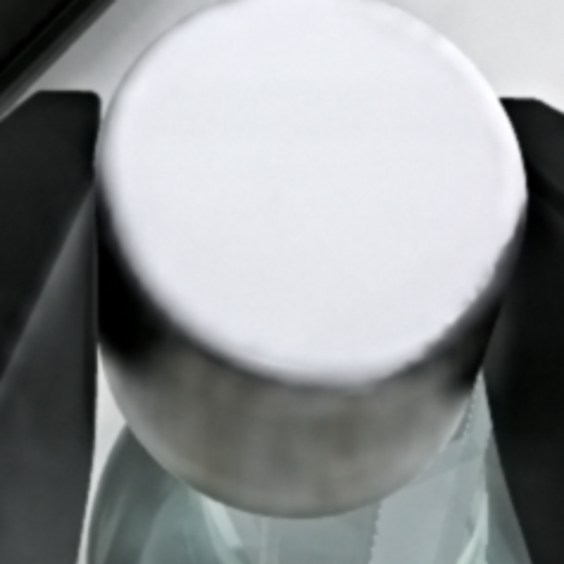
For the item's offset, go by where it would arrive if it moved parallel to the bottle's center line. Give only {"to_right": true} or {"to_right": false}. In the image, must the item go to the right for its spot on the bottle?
{"to_right": true}
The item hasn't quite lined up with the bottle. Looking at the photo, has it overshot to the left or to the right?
It has overshot to the left.
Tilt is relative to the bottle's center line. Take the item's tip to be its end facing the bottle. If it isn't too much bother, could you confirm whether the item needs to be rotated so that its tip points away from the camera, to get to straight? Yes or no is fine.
No
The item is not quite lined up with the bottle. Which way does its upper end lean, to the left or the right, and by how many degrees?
To the right, 1.7°
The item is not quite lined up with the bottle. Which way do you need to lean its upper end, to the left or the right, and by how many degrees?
To the left, 1.7°
